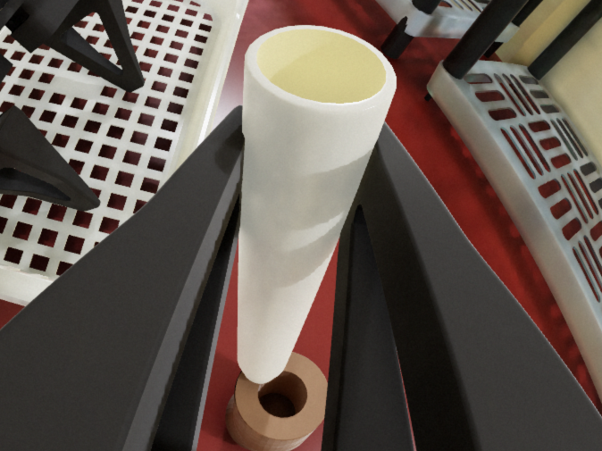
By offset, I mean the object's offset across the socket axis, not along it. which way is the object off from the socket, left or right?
left
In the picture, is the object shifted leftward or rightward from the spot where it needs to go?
It's shifted leftward.
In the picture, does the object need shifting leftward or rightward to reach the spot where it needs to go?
It needs shifting rightward.
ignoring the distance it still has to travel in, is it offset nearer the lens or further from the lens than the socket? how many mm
further from the lens, 8 mm
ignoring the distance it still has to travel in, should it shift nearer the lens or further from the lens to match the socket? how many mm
nearer the lens, 8 mm
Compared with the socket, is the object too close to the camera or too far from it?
Too far
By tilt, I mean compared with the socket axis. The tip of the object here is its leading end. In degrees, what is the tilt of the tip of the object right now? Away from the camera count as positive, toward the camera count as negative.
+5°
